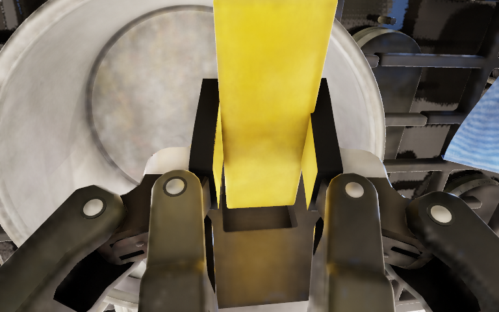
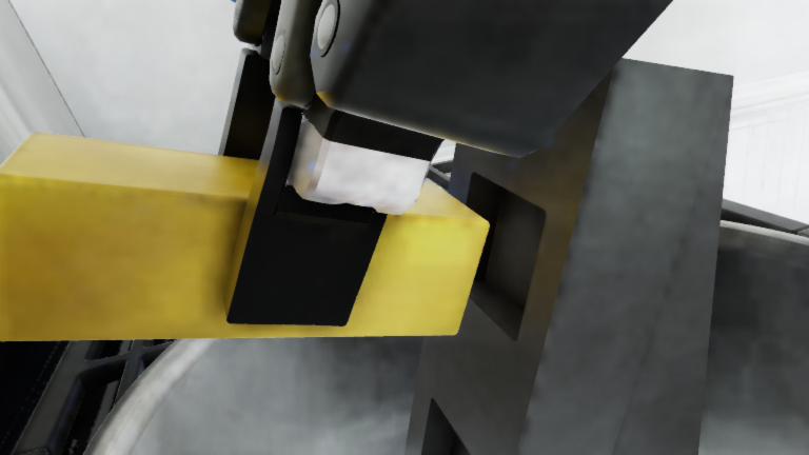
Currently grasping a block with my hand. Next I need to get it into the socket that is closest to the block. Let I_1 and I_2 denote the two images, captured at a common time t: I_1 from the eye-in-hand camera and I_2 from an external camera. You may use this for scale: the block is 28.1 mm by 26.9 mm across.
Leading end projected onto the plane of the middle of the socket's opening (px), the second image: (492, 253)
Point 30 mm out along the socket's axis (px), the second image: (375, 254)
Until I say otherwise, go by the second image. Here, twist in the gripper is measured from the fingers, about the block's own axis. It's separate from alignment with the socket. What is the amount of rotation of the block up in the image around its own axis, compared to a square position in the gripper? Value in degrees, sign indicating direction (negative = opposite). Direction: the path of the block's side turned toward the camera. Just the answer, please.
6
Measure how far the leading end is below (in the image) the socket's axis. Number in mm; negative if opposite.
0.5
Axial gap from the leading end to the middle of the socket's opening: 12.6 mm
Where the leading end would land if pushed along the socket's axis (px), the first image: (256, 200)
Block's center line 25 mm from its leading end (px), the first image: (260, 141)
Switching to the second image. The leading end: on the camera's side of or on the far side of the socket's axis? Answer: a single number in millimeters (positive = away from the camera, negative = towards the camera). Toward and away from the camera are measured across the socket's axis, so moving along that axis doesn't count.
0.2
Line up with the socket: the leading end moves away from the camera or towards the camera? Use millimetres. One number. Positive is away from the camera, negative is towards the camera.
-0.2
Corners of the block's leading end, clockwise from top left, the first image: (225, 160), (285, 157), (295, 206), (226, 209)
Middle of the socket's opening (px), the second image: (492, 251)
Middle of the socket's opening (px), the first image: (257, 201)
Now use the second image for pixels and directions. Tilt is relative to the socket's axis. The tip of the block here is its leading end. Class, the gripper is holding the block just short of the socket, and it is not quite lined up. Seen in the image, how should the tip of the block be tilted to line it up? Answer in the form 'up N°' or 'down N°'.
up 4°
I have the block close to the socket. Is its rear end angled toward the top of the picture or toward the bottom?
Top
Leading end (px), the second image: (445, 254)
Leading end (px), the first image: (258, 181)
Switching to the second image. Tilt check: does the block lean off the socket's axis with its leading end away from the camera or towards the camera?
Away
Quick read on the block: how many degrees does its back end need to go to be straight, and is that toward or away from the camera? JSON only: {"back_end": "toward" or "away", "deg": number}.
{"back_end": "away", "deg": 3}
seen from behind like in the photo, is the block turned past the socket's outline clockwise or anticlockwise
clockwise
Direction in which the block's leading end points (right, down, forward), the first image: [-0.02, 0.67, 0.74]
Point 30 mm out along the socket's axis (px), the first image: (260, 153)
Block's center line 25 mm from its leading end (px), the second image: (343, 248)
